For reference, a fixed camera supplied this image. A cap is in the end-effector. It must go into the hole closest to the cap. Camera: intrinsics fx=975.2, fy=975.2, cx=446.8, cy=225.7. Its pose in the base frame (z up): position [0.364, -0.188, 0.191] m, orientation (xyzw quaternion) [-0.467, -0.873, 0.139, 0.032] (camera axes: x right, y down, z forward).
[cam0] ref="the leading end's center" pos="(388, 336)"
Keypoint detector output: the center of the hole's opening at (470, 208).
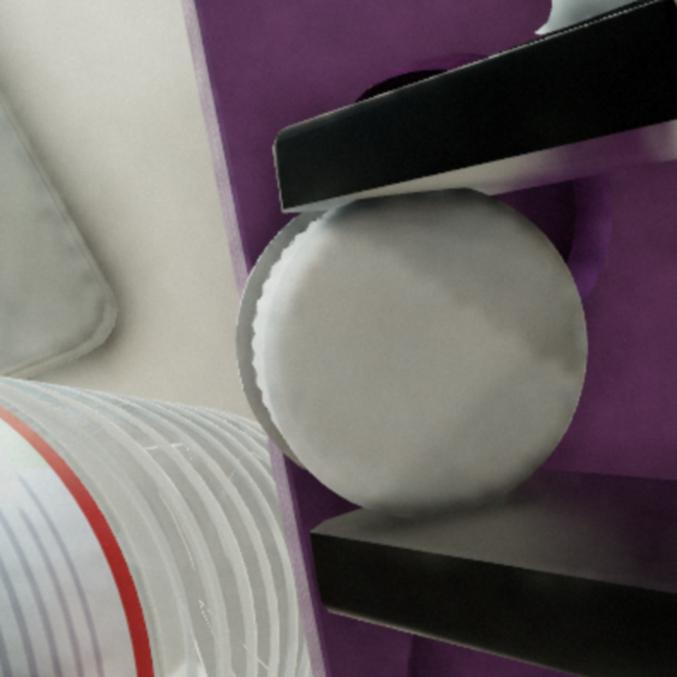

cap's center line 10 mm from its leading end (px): (415, 344)
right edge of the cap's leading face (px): (530, 332)
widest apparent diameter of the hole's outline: 312 px
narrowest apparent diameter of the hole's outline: 295 px
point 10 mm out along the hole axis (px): (502, 204)
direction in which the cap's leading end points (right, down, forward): [-0.27, 0.04, 0.96]
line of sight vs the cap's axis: 13.0°
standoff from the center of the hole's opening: 11.8 mm
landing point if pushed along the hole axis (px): (362, 326)
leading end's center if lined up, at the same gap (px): (509, 203)
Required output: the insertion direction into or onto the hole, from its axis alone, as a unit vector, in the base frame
[0.00, -0.43, -0.90]
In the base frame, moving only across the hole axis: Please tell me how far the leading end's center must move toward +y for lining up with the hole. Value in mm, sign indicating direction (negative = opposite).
2.1
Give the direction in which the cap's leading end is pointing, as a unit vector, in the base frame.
[0.01, -0.41, -0.91]
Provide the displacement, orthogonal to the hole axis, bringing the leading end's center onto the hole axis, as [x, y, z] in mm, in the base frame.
[-16.7, 2.1, -1.0]
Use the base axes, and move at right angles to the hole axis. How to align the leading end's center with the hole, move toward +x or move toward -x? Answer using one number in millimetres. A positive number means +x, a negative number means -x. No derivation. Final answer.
-16.7
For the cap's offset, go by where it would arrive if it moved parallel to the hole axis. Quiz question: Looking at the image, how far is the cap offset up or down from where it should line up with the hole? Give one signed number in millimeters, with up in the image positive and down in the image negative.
-12.2 mm
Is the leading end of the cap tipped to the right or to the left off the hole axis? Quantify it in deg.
right, 0.6°
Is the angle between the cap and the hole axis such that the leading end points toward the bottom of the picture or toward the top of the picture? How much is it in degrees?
down, 1.4°
